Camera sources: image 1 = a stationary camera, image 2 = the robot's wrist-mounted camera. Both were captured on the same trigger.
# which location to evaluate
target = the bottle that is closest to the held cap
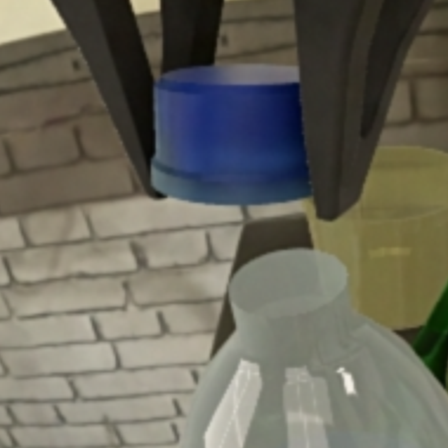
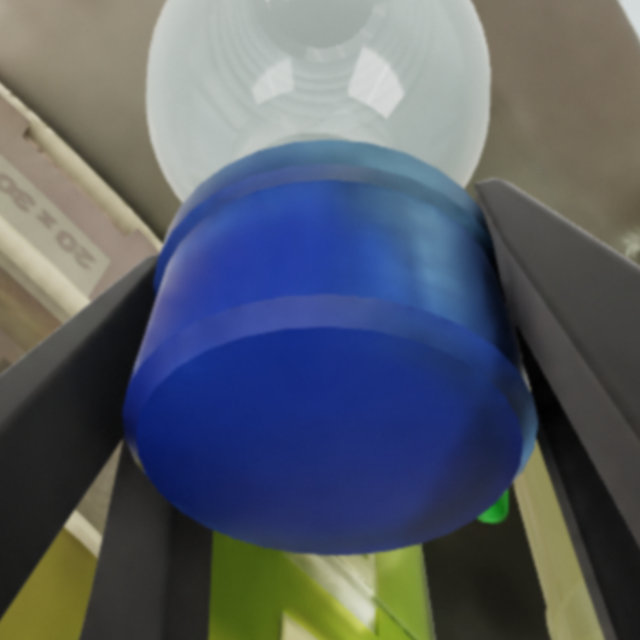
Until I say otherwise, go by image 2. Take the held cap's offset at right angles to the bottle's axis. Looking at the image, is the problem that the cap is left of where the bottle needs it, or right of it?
It's right of it.

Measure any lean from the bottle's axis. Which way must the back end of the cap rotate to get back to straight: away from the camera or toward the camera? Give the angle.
Toward the camera, 12°

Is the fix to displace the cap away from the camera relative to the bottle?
Yes

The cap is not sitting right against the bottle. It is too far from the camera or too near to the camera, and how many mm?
Too near to the camera, by 5.1 mm.
